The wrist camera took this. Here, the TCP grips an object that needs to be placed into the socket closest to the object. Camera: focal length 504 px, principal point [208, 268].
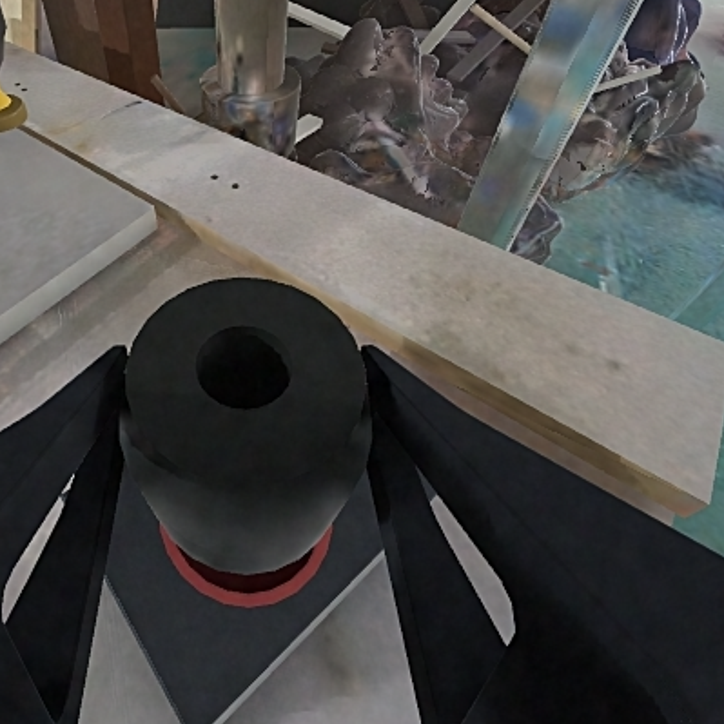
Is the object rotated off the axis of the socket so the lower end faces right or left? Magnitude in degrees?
0°
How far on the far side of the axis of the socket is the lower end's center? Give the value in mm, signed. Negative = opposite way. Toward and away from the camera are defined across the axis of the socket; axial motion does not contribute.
-9.1
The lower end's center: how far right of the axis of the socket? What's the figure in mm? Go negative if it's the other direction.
-0.7
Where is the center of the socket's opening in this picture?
[244, 504]
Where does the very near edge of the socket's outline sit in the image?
[243, 593]
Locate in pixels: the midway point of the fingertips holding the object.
[242, 366]
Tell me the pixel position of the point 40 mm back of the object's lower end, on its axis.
[243, 381]
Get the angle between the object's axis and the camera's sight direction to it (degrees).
22°
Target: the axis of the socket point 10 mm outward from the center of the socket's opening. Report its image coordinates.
[244, 494]
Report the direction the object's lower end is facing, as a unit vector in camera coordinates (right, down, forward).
[0.05, 0.69, 0.72]
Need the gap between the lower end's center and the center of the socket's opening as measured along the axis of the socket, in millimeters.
55.0 mm
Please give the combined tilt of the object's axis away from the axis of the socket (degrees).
0°
